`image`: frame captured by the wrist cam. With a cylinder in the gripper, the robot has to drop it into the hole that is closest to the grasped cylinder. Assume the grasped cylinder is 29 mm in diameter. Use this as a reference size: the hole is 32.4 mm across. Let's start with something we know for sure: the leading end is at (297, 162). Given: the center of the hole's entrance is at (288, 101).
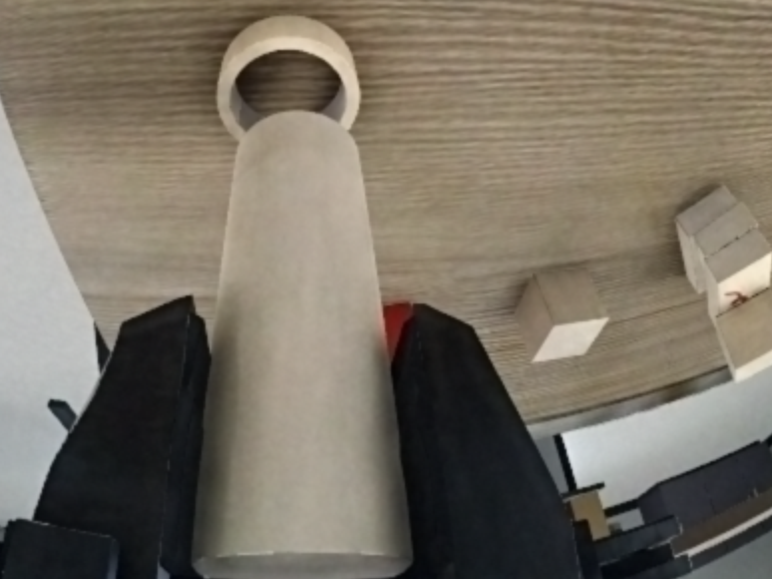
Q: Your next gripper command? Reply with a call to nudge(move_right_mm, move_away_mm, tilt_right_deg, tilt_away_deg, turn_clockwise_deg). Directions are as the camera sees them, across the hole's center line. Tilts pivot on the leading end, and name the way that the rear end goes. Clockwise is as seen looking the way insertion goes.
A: nudge(-2.0, 1.9, 1, 2, 0)
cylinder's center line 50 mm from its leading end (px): (299, 339)
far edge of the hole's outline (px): (289, 148)
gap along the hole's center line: 29.7 mm
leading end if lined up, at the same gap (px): (289, 168)
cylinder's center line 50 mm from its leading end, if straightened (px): (303, 344)
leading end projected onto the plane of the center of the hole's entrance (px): (295, 95)
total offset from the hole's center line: 2.8 mm
